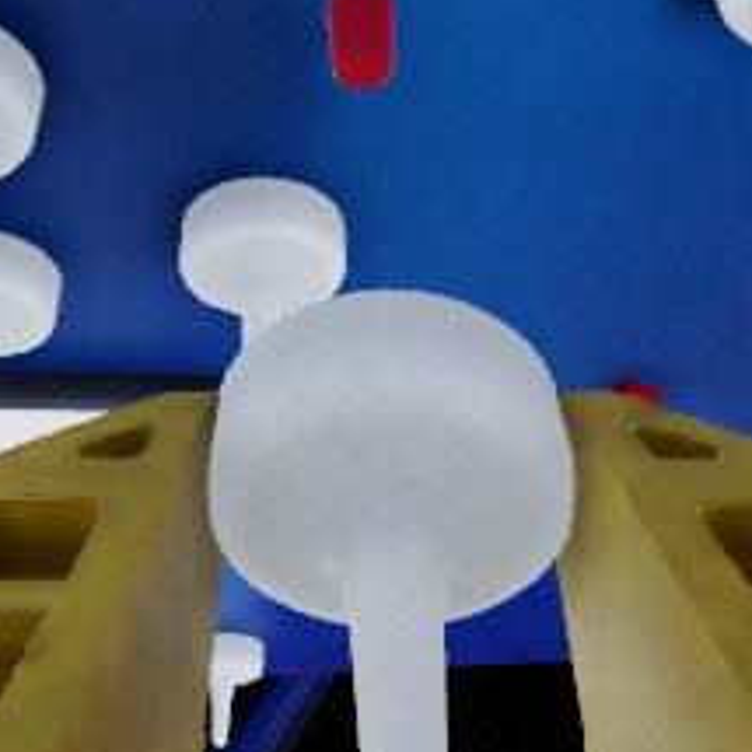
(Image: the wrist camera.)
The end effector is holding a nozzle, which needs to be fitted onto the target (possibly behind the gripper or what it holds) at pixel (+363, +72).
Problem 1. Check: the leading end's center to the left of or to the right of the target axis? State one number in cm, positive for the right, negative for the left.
0.01

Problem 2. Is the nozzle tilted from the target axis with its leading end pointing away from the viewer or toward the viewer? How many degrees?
Away, 18.4 degrees

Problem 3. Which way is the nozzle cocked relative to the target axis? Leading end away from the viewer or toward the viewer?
Away

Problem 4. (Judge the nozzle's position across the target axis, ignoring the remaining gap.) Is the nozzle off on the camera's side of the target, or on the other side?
the other side

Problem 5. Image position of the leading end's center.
(385, 422)

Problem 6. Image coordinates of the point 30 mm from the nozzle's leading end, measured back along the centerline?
(402, 738)

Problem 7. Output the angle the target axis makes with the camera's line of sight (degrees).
44.6 degrees

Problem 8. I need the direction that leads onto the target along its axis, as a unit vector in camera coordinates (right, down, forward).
[0.00, -0.76, 0.65]

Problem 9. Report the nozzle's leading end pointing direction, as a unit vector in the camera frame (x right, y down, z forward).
[0.03, -0.51, 0.86]

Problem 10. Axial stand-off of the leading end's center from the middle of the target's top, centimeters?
3.91 cm

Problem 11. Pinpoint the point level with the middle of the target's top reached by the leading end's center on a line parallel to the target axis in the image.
(367, 120)
